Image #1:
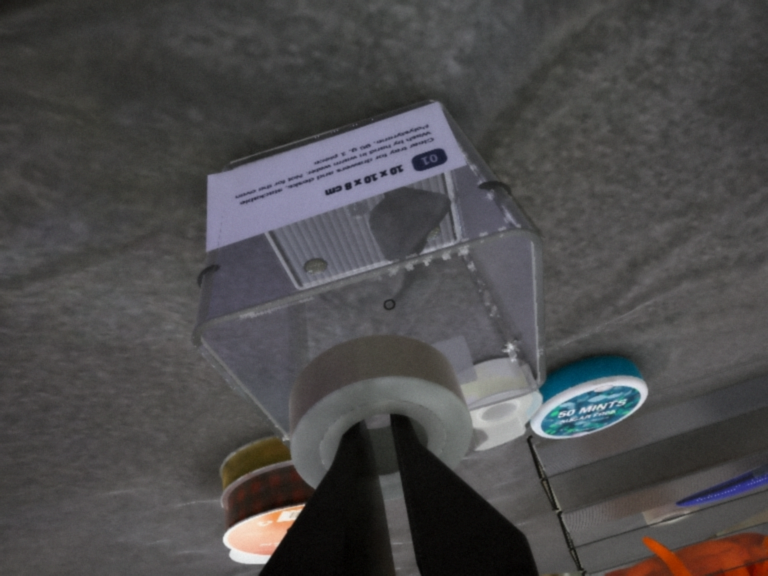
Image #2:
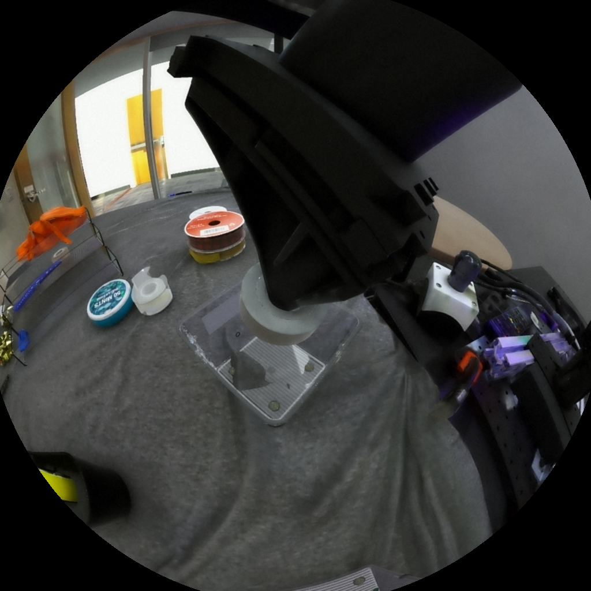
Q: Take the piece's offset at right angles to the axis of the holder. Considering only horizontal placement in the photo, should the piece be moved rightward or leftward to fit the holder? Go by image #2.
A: It should be moved leftward.

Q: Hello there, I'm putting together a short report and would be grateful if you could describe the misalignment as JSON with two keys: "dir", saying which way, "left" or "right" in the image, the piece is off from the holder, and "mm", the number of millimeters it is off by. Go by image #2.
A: {"dir": "right", "mm": 7.1}

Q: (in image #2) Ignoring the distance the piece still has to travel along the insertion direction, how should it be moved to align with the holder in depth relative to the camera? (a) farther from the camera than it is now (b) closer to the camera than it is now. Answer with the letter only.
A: b

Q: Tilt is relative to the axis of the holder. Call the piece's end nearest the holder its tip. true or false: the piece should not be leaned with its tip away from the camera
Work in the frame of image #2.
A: true

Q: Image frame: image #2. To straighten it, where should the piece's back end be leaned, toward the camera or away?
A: It should be leaned away from the camera.

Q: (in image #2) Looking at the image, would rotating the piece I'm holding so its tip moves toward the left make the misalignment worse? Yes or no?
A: Yes

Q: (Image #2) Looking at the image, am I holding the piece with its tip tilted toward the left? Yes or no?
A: Yes
